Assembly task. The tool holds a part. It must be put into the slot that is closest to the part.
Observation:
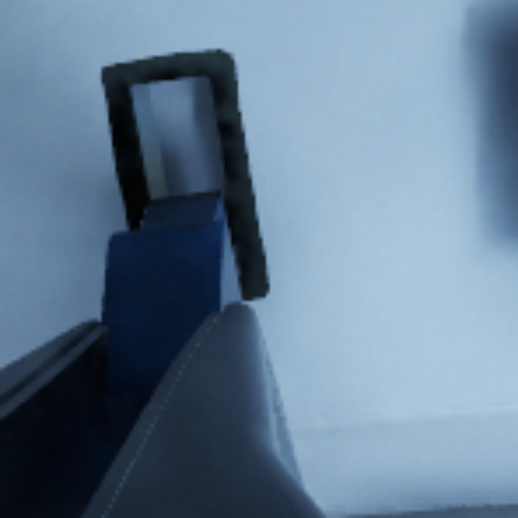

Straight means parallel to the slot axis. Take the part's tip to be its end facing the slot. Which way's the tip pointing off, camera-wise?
Toward the camera.

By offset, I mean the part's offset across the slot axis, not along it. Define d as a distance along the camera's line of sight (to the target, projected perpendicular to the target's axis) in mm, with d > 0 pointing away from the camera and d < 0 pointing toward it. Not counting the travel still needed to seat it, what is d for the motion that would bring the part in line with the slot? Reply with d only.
-7

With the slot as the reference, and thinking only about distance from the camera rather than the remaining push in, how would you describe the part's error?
Further from the camera than the target

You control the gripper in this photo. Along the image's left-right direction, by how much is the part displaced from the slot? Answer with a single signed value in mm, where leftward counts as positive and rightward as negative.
-5 mm

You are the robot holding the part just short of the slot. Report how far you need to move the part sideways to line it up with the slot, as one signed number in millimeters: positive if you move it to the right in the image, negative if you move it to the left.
-5 mm

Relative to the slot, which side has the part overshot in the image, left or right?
Right
